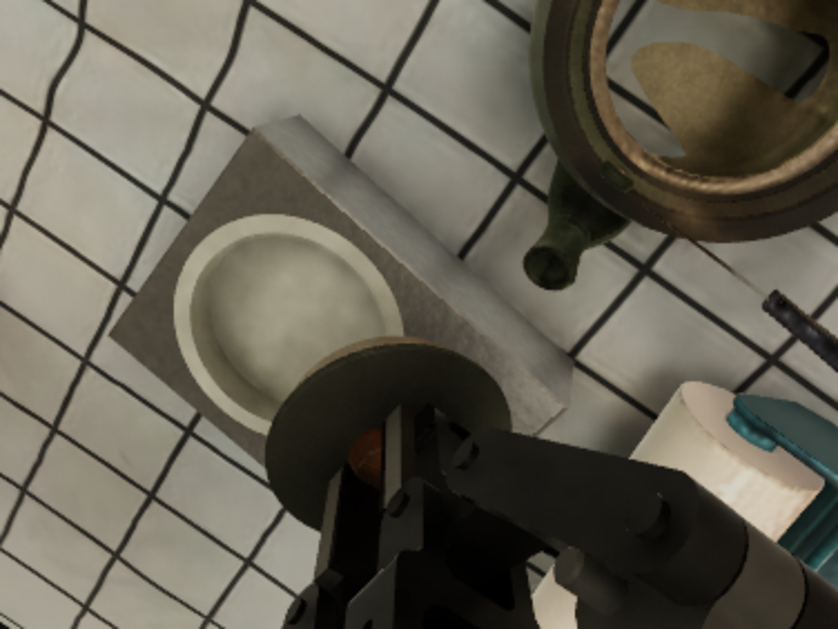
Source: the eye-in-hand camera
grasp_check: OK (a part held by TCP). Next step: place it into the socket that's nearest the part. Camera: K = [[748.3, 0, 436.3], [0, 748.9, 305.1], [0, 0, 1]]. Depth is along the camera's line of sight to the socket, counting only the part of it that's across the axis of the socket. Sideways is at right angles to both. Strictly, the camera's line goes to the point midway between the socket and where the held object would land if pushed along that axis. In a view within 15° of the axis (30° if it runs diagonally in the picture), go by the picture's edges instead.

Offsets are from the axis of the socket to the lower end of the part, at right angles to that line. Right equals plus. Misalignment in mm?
35.7 mm
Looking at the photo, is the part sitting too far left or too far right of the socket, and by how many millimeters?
Too far right, 35.7 mm
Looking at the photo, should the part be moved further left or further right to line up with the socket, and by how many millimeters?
Further left, 35.7 mm
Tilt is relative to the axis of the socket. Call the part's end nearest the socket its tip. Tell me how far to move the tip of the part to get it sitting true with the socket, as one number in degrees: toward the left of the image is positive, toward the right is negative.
-26°
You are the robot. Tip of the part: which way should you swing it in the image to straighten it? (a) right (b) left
a
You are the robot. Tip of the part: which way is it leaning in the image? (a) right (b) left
b
